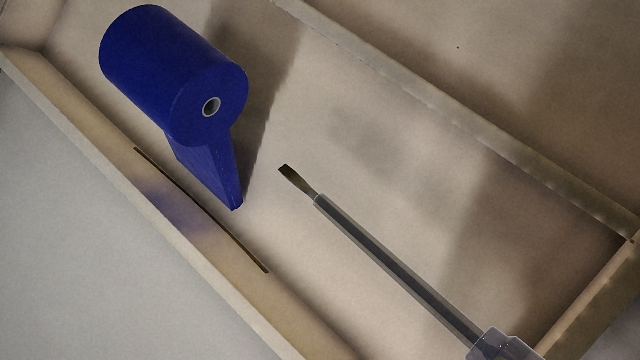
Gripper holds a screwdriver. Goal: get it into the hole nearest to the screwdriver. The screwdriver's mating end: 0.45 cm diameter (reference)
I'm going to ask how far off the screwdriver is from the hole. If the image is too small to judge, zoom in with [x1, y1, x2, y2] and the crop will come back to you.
[160, 70, 360, 270]
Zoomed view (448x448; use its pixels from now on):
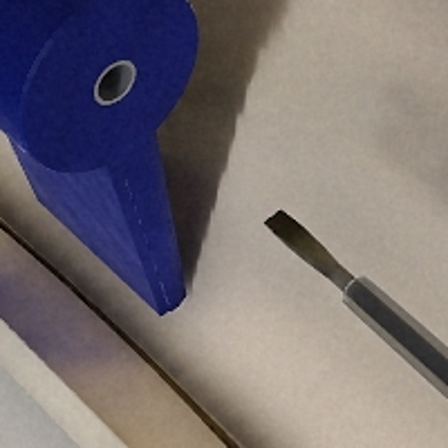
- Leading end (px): x=272, y=216
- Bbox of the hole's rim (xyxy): [97, 64, 132, 101]
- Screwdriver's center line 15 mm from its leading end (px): x=357, y=291
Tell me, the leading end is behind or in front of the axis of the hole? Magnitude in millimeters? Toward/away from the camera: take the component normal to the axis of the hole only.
7.0 mm behind
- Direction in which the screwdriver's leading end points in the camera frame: [-0.69, -0.60, 0.42]
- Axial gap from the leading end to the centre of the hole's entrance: 25.2 mm
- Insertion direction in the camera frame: [-0.71, -0.59, 0.39]
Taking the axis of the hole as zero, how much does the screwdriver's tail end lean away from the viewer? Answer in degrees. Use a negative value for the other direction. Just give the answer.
-1.8
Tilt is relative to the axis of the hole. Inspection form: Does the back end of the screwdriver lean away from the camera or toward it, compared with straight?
The back end leans 1.8° toward the camera.
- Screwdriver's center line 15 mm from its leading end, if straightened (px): x=360, y=290
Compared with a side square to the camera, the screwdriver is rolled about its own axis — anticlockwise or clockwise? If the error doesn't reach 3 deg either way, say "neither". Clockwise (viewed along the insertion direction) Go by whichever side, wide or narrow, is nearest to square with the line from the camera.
Clockwise
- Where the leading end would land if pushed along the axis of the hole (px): x=140, y=104
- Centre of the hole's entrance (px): x=115, y=82
